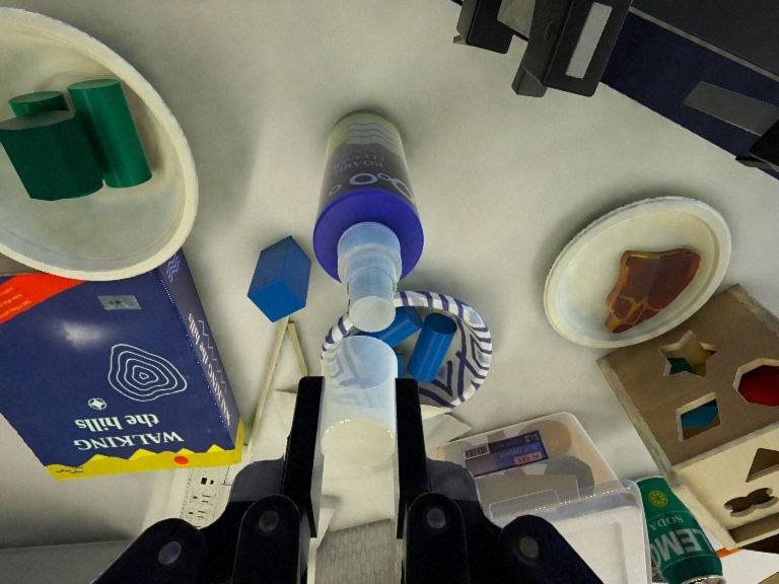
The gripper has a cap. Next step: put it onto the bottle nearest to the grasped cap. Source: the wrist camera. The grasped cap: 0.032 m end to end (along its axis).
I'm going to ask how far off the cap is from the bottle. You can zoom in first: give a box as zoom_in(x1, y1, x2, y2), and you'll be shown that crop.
zoom_in(240, 220, 480, 460)
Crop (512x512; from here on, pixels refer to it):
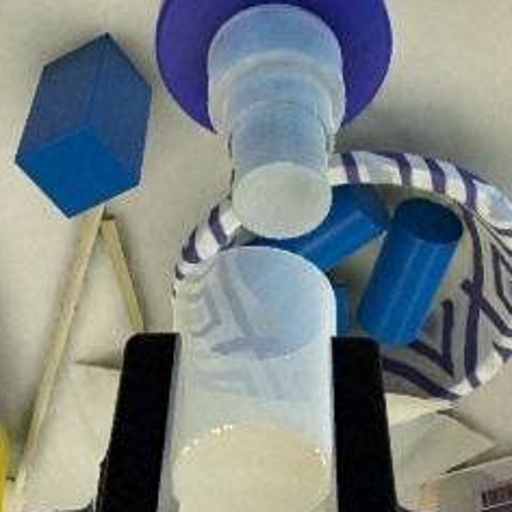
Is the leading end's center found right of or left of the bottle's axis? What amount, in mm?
4.6 mm left
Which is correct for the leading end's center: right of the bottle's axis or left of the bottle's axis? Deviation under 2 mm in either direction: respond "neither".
Left
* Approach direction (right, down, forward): [-0.05, -0.59, 0.81]
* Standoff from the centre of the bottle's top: 23.5 mm
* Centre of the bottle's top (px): (281, 202)
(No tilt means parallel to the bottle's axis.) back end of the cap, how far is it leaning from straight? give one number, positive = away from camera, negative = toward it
-2°
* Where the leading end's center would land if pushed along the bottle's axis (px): (255, 209)
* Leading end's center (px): (255, 306)
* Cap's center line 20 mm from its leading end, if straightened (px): (255, 411)
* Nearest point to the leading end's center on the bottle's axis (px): (285, 299)
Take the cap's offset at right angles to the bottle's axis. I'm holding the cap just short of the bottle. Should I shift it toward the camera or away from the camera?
I should shift it toward the camera.
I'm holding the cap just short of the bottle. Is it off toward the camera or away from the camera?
It's off away from the camera.
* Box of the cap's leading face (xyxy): [174, 245, 334, 362]
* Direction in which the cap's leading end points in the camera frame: [-0.04, -0.57, 0.82]
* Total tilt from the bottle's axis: 2 deg
